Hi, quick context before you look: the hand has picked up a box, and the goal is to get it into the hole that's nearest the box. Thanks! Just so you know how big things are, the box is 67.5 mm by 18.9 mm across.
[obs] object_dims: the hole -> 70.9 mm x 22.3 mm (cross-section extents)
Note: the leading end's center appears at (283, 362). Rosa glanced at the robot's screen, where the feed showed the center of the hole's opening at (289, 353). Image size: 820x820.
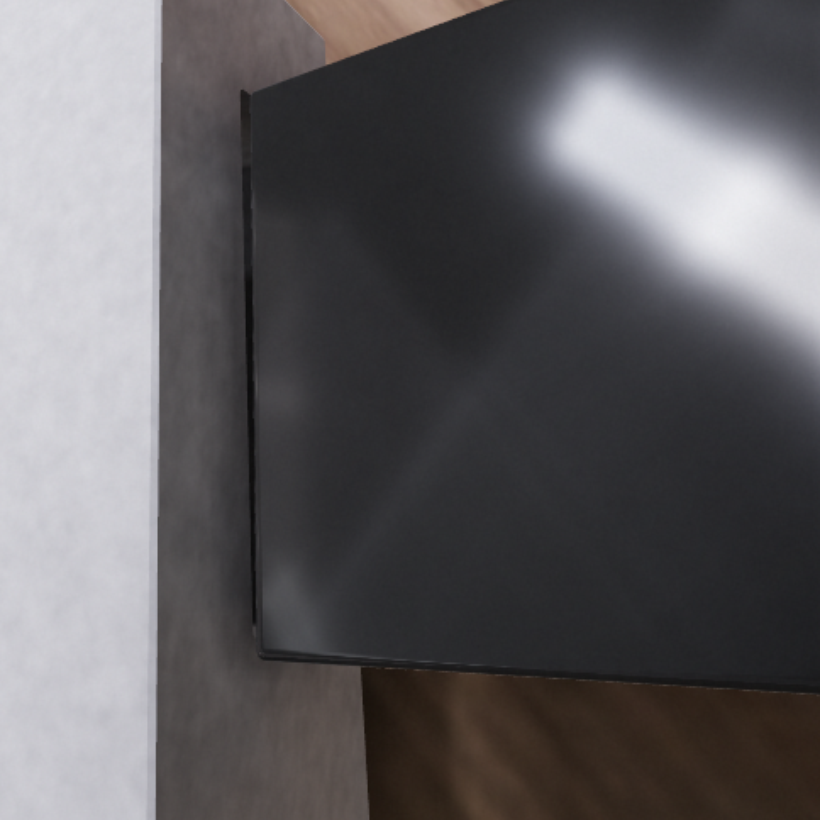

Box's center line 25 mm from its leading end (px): (486, 330)
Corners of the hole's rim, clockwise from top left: (240, 86), (315, 146), (340, 629), (252, 639)
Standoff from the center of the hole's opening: 4 mm
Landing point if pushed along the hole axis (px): (257, 366)
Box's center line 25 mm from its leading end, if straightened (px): (487, 332)
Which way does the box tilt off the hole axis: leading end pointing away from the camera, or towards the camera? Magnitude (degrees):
0 deg
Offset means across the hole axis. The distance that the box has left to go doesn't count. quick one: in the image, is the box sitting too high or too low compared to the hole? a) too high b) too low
b
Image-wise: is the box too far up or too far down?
Too far down
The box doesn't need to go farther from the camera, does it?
Yes, it does.
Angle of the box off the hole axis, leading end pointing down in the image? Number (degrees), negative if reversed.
0
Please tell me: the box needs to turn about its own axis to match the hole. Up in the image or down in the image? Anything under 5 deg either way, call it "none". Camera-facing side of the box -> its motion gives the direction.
none
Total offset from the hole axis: 9 mm
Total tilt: 0 deg
